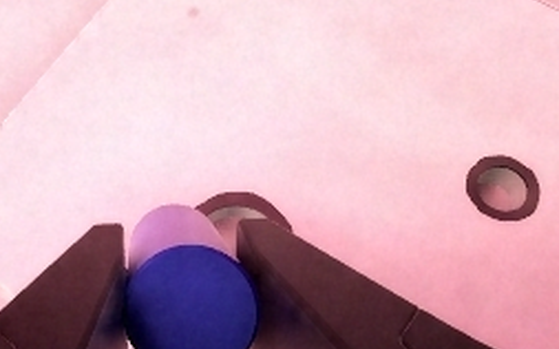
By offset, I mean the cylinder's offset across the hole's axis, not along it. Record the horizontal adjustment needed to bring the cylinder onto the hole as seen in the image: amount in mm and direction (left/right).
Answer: 11.1 mm right
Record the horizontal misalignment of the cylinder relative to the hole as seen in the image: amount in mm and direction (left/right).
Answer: 11.1 mm left
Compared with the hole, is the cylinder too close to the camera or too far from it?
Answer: Too close
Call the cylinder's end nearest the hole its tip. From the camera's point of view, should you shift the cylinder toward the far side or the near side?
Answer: The far side
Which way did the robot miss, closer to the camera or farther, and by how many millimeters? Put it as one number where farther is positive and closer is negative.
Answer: -0.9 mm
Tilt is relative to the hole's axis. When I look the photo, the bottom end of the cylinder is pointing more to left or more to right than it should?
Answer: left
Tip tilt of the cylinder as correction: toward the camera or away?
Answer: As correction, the tip should be tilted 24° toward the camera.
